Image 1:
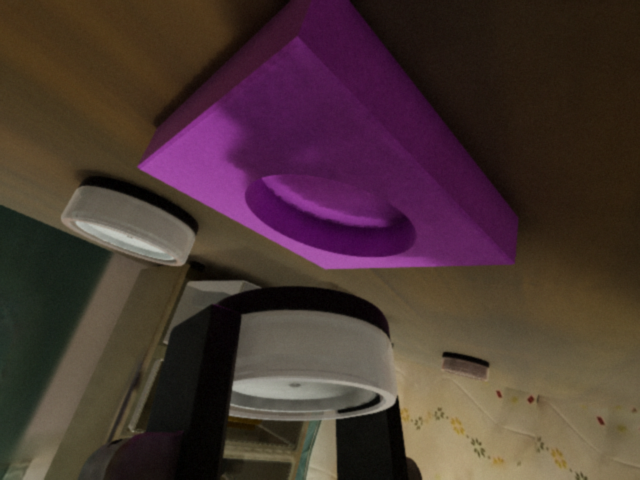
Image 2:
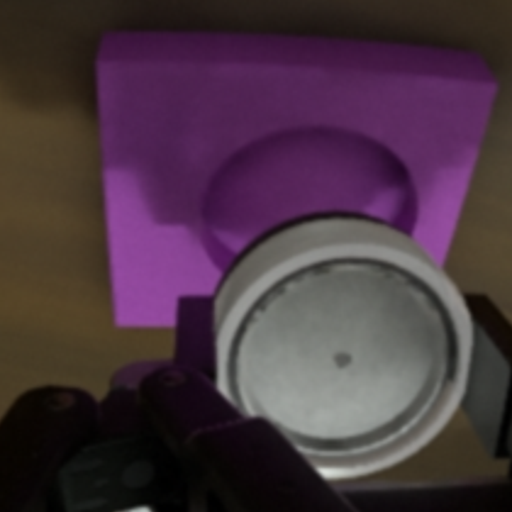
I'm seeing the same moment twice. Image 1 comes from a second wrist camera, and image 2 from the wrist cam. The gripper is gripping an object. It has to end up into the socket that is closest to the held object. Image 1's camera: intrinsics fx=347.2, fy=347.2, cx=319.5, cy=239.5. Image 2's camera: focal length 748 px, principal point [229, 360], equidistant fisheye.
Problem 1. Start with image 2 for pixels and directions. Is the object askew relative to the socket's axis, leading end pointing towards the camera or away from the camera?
away

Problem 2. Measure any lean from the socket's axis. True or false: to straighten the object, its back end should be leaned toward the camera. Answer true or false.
false

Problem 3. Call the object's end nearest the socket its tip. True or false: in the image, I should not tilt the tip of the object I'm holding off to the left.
True

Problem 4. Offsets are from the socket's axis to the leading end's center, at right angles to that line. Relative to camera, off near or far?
Far
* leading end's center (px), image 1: [297, 327]
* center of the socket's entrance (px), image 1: [328, 223]
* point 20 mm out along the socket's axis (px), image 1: [313, 277]
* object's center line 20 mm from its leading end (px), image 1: [294, 393]
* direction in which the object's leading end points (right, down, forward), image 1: [0.00, -0.81, 0.58]
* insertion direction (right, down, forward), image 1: [0.26, -0.91, 0.34]
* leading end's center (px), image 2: [328, 324]
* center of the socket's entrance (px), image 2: [309, 220]
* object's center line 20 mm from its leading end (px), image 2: [343, 364]
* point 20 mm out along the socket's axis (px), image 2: [317, 269]
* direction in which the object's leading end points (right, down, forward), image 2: [-0.04, -0.47, 0.88]
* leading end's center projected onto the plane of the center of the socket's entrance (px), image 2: [312, 227]
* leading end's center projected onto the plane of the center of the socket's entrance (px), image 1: [325, 226]

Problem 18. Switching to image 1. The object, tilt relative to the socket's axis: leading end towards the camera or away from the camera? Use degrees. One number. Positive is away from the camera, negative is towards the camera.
17

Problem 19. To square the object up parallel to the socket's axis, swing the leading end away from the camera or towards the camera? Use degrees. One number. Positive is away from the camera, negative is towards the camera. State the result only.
-17
